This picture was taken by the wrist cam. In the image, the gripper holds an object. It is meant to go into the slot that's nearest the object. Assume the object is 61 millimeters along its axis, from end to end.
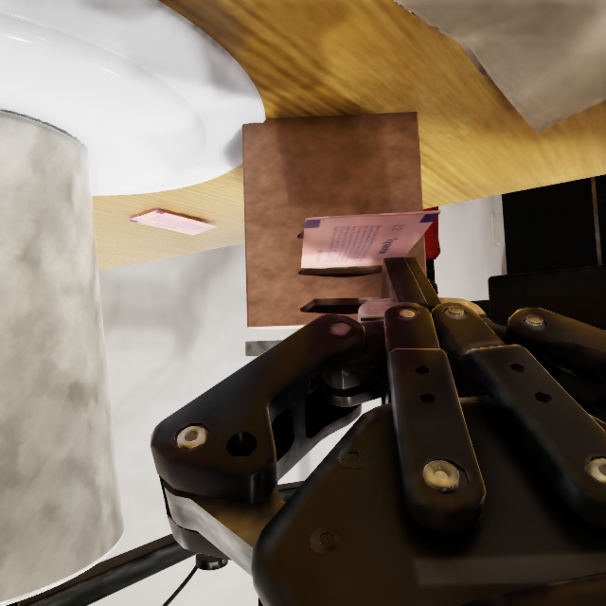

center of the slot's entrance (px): (349,269)
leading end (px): (349,266)
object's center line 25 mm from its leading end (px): (357,250)
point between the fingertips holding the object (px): (396,280)
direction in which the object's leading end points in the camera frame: [0.00, 0.13, 0.99]

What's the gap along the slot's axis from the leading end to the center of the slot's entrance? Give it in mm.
Hard to tell from nearly end-on: about 0 to 18 mm. A look from the side would help.
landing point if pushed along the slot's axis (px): (348,269)
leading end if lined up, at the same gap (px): (350,266)

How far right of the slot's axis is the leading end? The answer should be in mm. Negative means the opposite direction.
-0.4

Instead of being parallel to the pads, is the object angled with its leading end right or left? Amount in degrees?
1 degree left

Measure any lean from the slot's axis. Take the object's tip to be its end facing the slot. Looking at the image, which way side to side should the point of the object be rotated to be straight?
Right

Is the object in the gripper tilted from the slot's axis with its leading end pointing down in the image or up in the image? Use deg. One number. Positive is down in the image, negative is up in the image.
3

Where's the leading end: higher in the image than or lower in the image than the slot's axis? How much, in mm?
0.0 mm

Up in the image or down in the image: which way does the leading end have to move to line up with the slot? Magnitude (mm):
0.0 mm
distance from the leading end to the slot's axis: 0.4 mm
